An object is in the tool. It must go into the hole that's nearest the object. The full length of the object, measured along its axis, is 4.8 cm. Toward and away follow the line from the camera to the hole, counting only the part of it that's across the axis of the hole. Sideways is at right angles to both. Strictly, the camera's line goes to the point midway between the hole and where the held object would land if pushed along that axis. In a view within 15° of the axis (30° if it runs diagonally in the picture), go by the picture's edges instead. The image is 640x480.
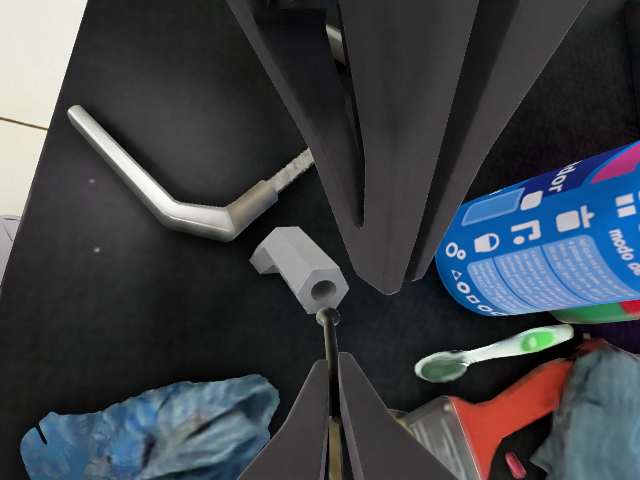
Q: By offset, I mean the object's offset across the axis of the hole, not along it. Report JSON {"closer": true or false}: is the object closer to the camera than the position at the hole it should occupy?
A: {"closer": false}
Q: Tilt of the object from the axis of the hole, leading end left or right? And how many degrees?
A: Right, 16.7°
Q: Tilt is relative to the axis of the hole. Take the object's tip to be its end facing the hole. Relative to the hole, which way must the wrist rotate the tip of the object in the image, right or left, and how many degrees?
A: Left, 16.7 degrees
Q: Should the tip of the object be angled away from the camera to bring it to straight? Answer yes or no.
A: no
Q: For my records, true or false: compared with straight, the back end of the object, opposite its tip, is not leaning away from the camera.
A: True
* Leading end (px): [328, 315]
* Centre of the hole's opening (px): [323, 291]
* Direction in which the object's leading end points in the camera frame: [0.00, -0.34, 0.94]
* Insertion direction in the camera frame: [-0.37, -0.34, 0.86]
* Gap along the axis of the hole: 3 mm
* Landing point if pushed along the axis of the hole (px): [325, 311]
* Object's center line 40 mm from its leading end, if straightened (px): [387, 393]
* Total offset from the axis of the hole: 8 mm
